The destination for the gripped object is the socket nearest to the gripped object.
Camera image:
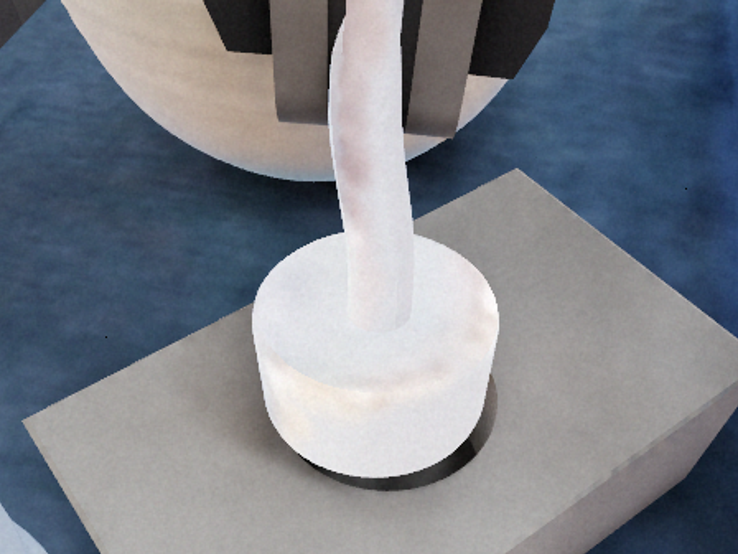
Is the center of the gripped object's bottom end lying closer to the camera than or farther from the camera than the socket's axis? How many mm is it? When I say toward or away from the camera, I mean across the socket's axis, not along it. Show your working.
Bottom at (374, 393), socket at (386, 394)
Gap along the axis ≈ 2.4 mm
Pushed straight in, it lands at (374, 404)
Its miss has a component of 9.3 px closer to the camera
Scale that way ≈ 5.52 px/mm
Offset = 9.3 / 5.52 = 1.7 mm
=> closer, 1.7 mm
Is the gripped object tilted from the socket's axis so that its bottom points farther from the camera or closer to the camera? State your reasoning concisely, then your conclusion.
If it were straight, the gripped object would be seen about 37° from end-on
It's seen about 41° from end-on
Its back end leans 41 - 37 = 4° farther from the camera, so its bottom points closer to the camera
=> closer
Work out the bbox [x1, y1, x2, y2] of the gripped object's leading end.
[266, 319, 480, 482]
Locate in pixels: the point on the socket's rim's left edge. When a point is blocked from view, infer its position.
(276, 392)
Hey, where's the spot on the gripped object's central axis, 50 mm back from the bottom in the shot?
(383, 12)
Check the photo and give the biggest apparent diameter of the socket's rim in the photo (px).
221 px
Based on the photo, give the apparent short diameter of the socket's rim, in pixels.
177 px
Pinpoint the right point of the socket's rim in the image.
(497, 397)
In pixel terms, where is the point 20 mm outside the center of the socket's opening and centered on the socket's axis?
(390, 296)
